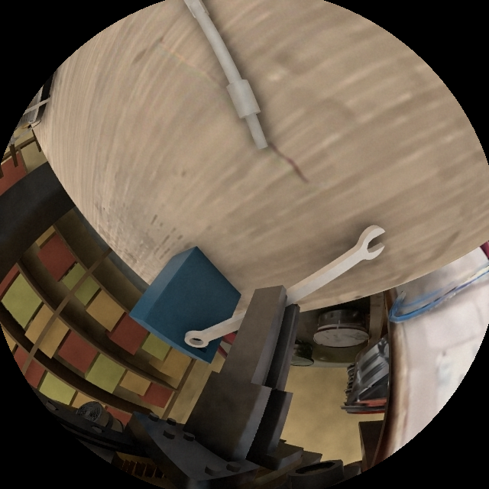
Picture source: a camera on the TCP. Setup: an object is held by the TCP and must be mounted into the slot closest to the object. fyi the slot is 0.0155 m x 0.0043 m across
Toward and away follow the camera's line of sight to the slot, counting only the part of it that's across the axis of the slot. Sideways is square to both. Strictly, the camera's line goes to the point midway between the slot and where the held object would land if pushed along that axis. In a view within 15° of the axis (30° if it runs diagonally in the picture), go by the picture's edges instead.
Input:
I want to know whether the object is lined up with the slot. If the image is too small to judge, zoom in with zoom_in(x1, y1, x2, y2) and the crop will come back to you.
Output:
zoom_in(130, 300, 240, 410)
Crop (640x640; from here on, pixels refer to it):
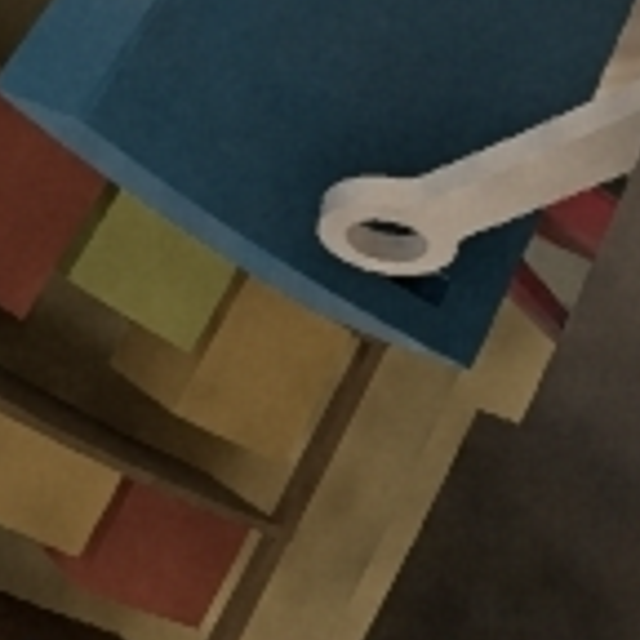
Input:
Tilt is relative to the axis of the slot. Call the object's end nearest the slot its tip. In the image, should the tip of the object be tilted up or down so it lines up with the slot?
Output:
up
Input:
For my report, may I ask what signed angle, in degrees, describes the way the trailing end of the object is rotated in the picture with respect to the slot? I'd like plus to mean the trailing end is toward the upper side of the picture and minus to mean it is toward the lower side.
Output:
+26°
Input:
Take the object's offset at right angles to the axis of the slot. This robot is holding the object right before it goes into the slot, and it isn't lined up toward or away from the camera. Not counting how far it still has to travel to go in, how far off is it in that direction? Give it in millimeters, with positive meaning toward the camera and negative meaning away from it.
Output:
+11.5 mm
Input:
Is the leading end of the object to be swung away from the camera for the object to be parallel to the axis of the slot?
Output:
Yes
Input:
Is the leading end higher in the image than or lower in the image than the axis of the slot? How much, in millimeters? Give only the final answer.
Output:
Higher, 0.6 mm
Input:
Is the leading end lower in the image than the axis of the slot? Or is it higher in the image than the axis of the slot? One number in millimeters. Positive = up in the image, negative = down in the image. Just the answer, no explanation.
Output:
0.6
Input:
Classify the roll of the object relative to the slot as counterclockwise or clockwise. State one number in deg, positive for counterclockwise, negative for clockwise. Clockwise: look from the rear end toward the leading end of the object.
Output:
1
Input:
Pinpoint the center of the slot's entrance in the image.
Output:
(401, 267)
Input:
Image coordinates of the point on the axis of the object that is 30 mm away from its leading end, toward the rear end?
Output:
(551, 161)
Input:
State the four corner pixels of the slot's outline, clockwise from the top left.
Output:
(363, 222), (452, 279), (438, 309), (347, 253)
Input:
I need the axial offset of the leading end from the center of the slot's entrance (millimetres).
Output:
3.8 mm
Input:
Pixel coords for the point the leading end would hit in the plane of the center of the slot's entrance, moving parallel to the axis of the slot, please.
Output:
(325, 239)
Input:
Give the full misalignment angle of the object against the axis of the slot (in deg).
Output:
27°
